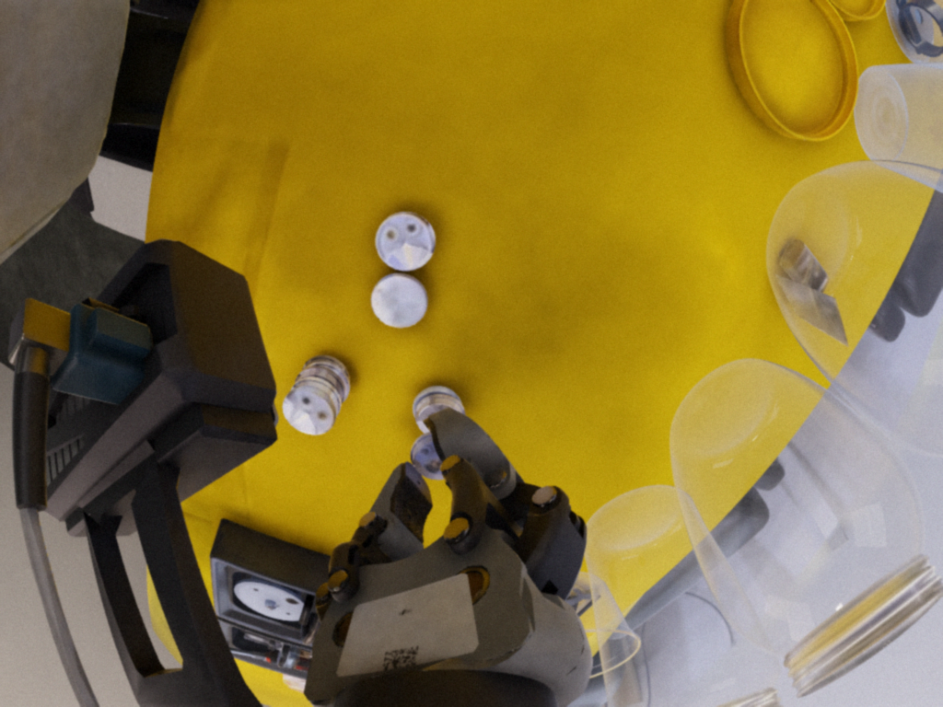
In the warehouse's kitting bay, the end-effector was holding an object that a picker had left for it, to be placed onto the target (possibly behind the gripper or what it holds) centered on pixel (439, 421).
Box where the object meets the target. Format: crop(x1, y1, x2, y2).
crop(400, 380, 510, 490)
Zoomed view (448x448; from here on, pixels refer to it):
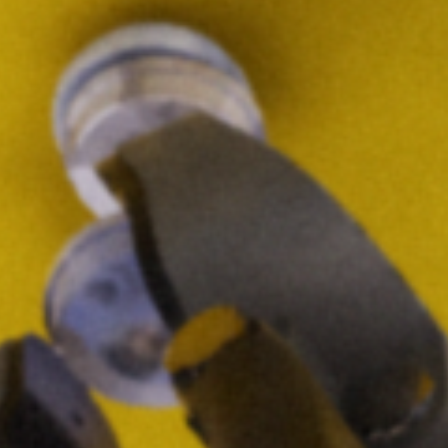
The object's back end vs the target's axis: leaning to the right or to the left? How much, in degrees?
right, 3 deg
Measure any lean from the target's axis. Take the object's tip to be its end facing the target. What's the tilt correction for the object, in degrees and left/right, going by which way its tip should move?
3° right
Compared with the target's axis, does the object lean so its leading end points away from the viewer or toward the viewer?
away
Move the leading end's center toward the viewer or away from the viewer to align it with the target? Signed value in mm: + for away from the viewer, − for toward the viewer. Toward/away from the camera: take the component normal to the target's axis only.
-1.7
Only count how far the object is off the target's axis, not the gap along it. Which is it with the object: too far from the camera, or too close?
Too far from the camera, 1.7 mm.
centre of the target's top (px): [163, 169]
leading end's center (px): [156, 295]
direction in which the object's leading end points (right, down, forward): [-0.10, -0.41, 0.91]
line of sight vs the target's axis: 38 deg
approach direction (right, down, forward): [-0.03, -0.49, 0.87]
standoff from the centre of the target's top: 21.3 mm
